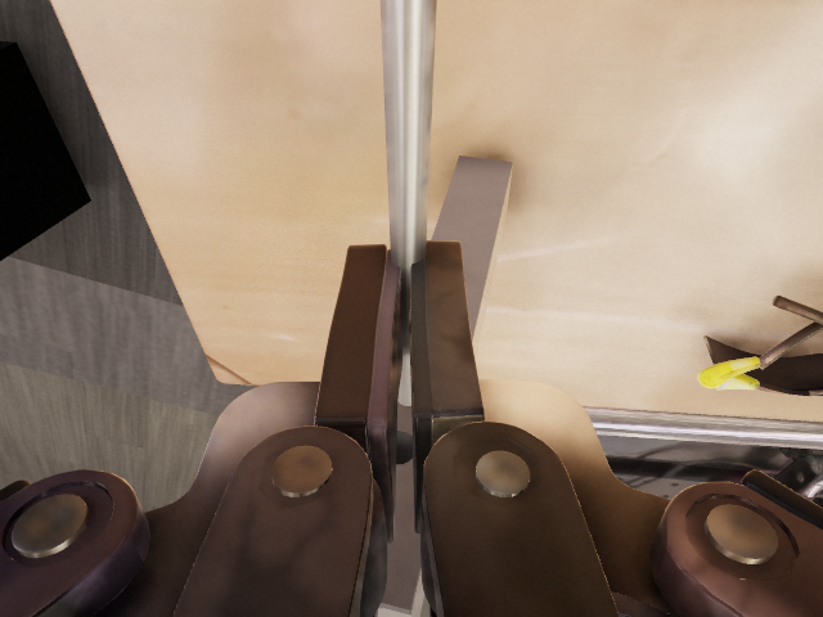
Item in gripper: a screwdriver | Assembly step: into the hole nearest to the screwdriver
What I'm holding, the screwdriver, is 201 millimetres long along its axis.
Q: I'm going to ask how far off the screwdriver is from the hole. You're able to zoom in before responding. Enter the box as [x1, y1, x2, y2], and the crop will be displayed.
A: [300, 320, 520, 540]
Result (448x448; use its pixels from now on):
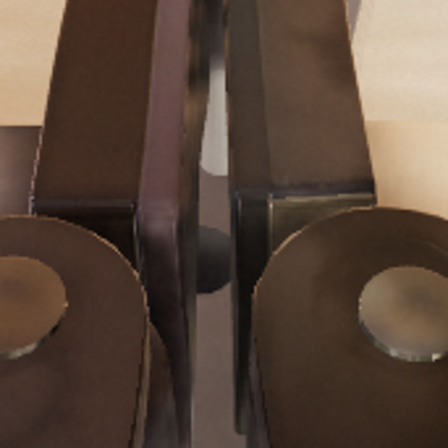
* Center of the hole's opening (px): (199, 258)
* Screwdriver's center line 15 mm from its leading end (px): (217, 69)
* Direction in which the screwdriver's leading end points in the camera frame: [0.02, 0.61, 0.79]
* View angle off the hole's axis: 28°
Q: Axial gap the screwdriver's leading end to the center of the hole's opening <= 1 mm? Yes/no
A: No
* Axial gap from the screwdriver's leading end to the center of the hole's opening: 20 mm
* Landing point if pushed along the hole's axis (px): (225, 257)
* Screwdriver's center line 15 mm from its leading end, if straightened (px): (216, 61)
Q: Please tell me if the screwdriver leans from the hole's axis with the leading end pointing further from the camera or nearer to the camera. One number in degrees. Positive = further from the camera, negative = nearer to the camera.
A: 3
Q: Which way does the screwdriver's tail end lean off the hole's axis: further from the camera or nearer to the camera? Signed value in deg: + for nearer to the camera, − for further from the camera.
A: 3
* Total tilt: 3°
